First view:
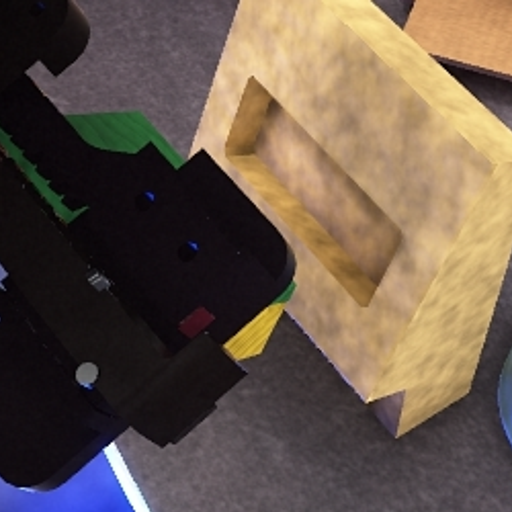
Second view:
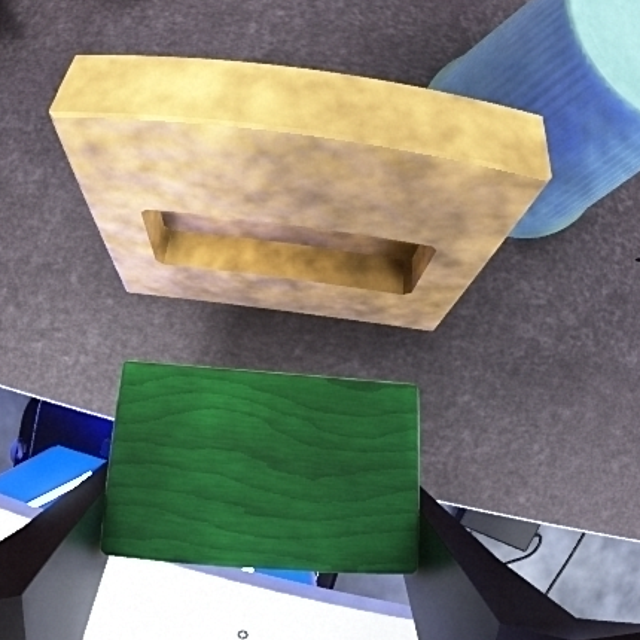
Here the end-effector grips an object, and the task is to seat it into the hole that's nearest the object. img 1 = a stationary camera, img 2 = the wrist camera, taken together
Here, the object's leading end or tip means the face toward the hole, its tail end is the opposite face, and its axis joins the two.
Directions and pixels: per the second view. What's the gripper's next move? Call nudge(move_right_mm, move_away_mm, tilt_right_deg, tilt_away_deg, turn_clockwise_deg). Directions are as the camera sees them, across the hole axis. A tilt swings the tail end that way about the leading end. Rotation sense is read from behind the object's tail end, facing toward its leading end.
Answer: nudge(-0.3, -9.2, -3, 2, -2)
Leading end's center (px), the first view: (201, 230)
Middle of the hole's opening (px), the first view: (306, 190)
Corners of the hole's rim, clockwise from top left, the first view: (250, 72), (405, 233), (365, 311), (222, 153)
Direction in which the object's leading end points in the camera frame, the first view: [0.60, -0.24, 0.77]
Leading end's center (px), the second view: (269, 386)
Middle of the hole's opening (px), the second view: (285, 253)
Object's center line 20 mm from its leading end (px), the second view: (264, 463)
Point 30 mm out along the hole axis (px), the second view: (271, 361)
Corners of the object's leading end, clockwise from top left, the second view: (121, 357), (420, 382), (392, 410), (138, 390)
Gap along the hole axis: 34.0 mm
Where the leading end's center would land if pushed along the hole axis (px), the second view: (284, 269)
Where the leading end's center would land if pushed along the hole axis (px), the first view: (296, 215)
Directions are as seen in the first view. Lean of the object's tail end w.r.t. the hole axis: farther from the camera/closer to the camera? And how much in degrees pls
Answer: 4° closer
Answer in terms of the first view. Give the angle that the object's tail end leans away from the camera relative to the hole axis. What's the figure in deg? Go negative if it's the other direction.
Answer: -4
